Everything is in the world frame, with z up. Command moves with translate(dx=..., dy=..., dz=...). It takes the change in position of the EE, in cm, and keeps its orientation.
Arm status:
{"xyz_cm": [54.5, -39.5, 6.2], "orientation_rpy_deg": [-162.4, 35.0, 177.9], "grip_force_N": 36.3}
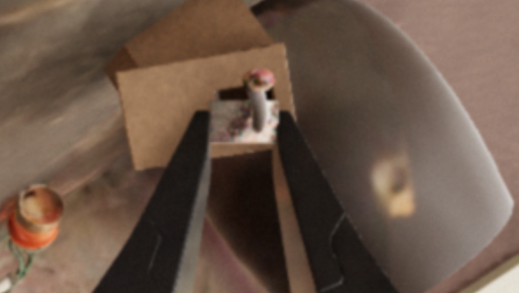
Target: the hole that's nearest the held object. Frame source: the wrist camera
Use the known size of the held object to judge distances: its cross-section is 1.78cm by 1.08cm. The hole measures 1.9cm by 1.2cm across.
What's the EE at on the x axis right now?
54.5
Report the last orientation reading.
[-162.4, 35.0, 177.9]
